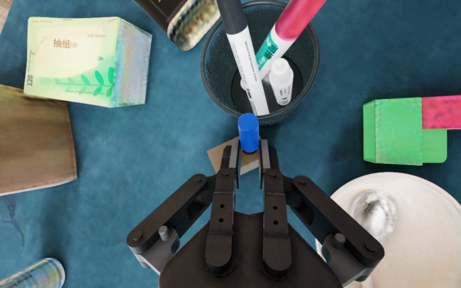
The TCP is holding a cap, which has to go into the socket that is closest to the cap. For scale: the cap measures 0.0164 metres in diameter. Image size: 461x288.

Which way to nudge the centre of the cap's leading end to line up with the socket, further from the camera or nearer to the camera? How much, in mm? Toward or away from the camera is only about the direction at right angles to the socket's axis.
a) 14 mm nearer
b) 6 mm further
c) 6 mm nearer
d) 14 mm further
b

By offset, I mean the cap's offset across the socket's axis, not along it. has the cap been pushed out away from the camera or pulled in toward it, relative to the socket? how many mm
pulled in toward the camera, 6 mm

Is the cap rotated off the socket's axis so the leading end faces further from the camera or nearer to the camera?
Nearer

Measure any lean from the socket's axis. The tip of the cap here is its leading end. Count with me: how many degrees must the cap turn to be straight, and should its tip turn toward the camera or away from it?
4 degrees, away from the camera.

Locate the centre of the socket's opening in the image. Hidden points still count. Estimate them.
[249, 146]

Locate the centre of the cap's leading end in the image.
[249, 143]

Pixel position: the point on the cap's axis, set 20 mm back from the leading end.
[249, 134]

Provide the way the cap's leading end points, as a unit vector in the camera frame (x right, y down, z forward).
[0.11, 0.37, 0.92]

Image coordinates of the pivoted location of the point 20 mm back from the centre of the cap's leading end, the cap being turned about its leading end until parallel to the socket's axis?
[249, 135]

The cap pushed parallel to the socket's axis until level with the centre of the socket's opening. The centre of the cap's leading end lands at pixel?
[250, 151]
